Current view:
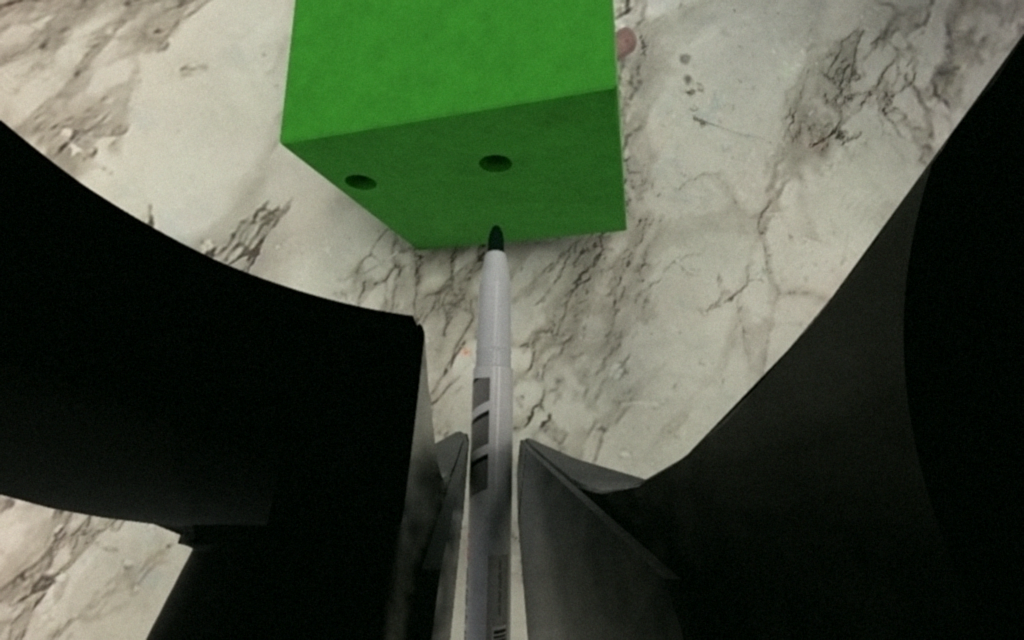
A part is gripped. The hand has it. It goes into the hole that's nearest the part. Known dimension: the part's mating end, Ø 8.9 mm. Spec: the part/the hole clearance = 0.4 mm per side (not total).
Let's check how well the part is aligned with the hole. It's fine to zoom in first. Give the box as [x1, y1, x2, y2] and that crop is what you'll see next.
[360, 120, 620, 380]
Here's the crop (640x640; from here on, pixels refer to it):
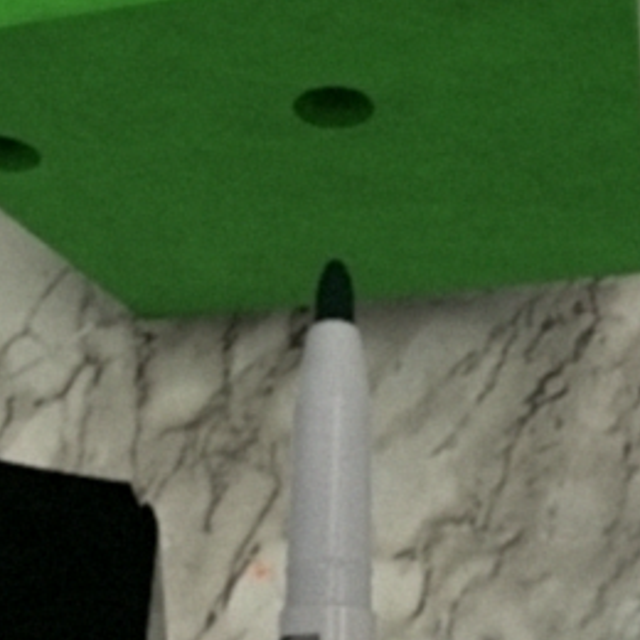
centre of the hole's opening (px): [333, 108]
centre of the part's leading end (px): [335, 258]
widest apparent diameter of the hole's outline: 82 px
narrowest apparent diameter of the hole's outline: 43 px
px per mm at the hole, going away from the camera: 4.4
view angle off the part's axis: 63°
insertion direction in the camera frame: [0.00, -0.98, 0.21]
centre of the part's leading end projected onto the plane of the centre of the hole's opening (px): [336, 90]
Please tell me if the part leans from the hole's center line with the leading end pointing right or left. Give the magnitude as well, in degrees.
1° right
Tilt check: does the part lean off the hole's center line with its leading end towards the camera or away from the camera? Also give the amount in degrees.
4° away
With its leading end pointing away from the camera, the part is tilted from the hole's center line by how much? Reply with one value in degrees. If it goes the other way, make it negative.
4
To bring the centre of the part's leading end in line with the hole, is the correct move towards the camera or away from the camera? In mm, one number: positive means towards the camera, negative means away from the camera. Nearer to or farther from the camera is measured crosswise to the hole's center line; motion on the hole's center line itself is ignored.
-4
